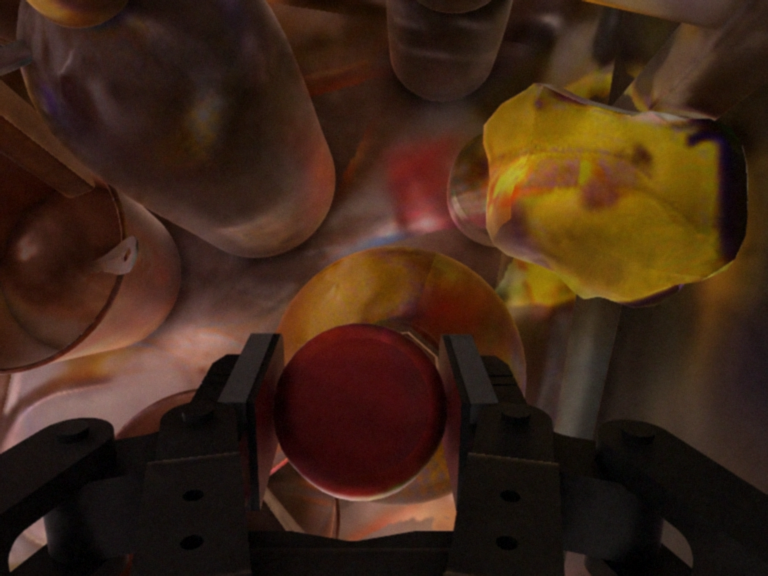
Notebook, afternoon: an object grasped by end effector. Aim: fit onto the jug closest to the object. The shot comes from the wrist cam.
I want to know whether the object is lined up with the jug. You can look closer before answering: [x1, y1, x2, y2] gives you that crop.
[180, 280, 470, 570]
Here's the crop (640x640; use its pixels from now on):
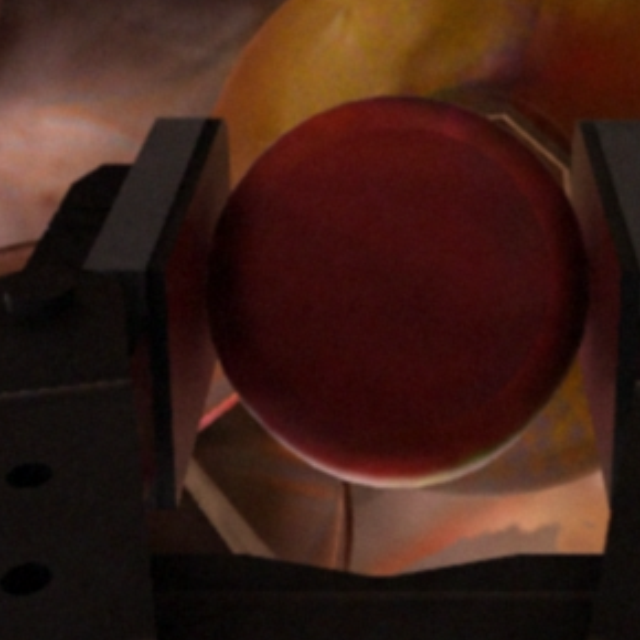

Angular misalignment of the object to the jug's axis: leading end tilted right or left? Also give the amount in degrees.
Left, 4°

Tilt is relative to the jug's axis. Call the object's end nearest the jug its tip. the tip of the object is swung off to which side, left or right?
left

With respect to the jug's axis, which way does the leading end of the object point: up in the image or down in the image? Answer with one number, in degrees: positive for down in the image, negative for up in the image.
14

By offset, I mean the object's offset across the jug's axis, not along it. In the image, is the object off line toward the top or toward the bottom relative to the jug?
Toward the bottom

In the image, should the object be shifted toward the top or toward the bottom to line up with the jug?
Toward the top

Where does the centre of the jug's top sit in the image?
(469, 221)

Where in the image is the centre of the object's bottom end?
(399, 310)

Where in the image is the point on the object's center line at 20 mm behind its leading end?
(399, 278)

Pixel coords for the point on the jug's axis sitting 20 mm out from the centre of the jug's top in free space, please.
(466, 228)

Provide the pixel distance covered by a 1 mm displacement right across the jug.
8.2

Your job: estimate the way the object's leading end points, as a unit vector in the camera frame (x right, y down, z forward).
[-0.03, 0.33, 0.94]

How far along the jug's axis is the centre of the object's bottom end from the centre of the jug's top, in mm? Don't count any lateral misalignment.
Hard to tell from nearly end-on: roughly 13 to 33 mm. A side view would settle it.

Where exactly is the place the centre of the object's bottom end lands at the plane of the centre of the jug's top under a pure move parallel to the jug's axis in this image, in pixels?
(413, 289)

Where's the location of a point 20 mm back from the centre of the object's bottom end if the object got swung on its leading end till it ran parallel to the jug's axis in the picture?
(386, 331)

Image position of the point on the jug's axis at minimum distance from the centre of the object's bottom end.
(465, 230)
